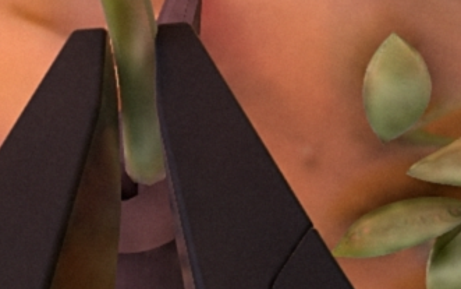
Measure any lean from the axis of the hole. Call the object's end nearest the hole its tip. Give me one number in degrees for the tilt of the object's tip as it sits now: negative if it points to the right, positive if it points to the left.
-7°
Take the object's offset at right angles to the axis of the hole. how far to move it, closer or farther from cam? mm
farther, 3 mm
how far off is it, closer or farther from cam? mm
closer, 3 mm
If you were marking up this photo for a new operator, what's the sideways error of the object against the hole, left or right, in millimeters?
Right, 3 mm
